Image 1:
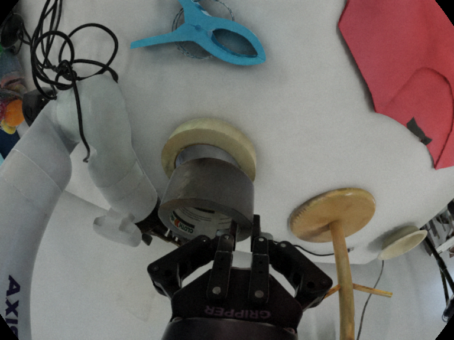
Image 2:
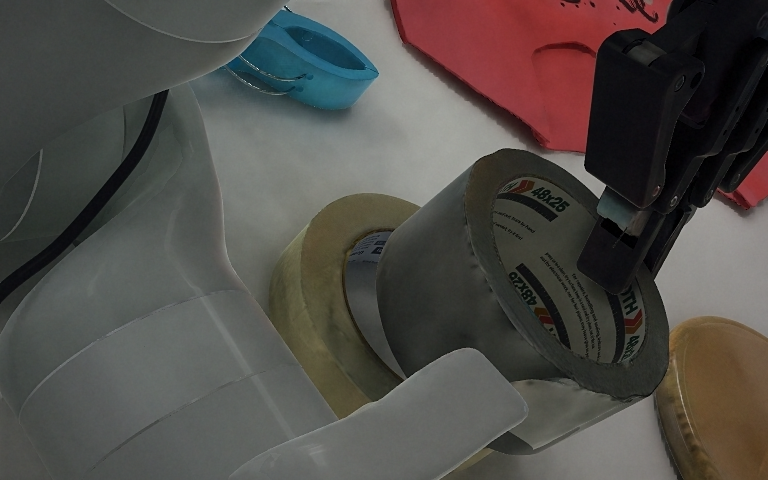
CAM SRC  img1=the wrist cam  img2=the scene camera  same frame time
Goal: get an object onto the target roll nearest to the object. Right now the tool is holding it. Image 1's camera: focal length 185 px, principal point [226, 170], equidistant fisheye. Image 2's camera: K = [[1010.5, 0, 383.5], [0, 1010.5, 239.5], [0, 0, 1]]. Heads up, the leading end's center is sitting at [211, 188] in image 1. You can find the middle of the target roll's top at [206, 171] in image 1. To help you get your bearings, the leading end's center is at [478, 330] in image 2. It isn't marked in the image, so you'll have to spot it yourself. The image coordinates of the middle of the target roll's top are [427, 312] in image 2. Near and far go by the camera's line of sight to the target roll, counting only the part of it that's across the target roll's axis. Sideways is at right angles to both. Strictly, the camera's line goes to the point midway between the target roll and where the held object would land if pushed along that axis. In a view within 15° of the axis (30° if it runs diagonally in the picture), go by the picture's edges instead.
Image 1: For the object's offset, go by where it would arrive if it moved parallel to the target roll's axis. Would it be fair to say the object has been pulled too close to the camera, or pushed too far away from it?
pushed
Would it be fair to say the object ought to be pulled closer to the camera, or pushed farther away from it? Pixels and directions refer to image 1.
pulled
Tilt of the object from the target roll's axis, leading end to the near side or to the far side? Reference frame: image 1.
near side
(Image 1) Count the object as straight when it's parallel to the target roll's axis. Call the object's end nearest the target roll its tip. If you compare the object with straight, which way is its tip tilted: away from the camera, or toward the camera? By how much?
Toward the camera, 3 degrees
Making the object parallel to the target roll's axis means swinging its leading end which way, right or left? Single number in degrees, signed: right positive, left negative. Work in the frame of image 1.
2
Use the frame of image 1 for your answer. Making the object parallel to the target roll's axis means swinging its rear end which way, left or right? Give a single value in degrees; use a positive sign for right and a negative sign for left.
-2
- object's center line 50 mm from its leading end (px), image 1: [204, 225]
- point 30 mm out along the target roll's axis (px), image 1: [200, 190]
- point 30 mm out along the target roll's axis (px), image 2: [474, 271]
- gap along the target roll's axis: 11.6 mm
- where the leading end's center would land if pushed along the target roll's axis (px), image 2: [460, 345]
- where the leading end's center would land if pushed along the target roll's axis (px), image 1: [213, 181]
